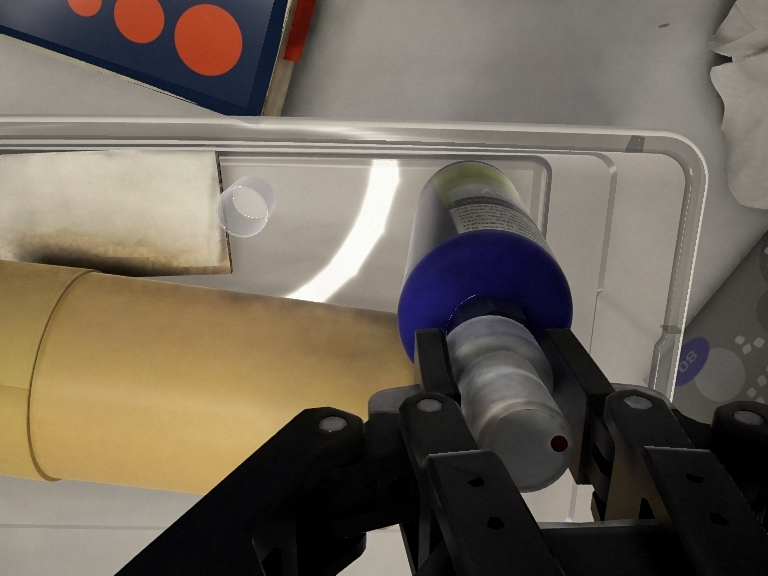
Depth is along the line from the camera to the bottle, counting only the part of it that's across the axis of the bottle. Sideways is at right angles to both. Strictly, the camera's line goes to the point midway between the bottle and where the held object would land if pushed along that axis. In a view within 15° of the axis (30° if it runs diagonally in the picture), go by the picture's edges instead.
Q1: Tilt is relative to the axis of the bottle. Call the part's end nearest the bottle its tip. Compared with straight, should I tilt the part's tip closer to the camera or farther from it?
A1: Closer to the camera.
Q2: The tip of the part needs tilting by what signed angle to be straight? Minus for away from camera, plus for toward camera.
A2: +6°
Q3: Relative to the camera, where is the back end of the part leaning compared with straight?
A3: Toward the camera
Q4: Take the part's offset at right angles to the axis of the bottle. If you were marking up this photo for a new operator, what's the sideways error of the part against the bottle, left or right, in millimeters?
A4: Left, 3.3 mm
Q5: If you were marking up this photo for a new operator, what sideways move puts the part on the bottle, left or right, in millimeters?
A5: Right, 3.3 mm
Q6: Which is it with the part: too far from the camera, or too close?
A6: Too far from the camera, 2.7 mm.
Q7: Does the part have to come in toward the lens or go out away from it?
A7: in
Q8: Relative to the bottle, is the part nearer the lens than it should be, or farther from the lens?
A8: Farther
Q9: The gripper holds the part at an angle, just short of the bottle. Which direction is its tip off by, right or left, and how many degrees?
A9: Left, 4 degrees
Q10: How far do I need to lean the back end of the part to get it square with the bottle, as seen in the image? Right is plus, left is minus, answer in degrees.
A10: -4°
